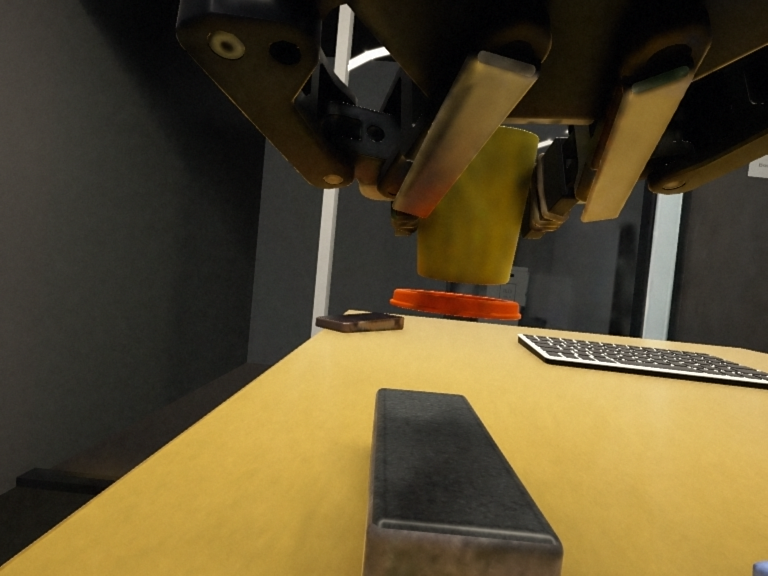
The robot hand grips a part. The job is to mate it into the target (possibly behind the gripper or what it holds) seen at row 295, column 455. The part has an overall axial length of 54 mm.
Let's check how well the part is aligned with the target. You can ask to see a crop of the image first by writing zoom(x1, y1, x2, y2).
zoom(370, 120, 590, 340)
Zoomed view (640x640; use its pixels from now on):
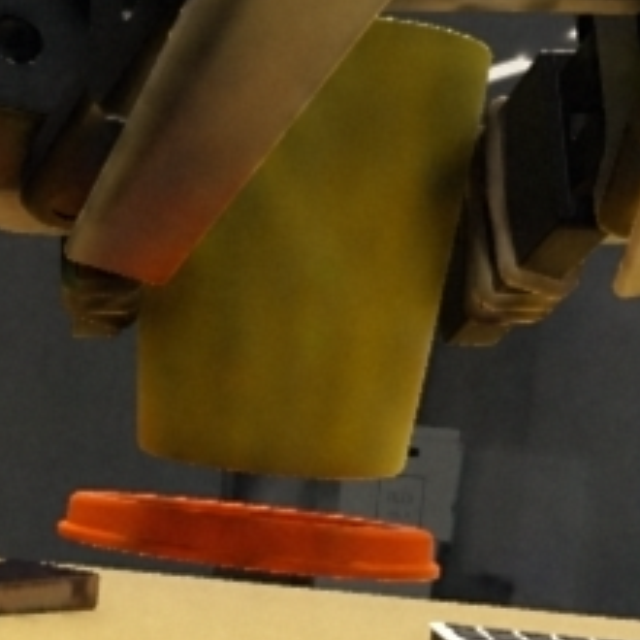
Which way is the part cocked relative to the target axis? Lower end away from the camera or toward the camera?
Away
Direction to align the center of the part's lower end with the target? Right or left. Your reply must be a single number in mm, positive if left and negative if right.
1.9
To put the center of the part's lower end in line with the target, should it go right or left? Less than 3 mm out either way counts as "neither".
neither
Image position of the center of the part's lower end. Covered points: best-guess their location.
(267, 459)
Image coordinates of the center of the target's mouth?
(248, 511)
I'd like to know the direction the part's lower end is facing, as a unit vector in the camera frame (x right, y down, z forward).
[-0.08, 0.99, 0.15]
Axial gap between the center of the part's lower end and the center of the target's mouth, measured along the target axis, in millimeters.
7.5 mm
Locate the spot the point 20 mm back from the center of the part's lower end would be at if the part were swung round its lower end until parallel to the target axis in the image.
(282, 314)
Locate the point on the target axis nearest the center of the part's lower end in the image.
(253, 457)
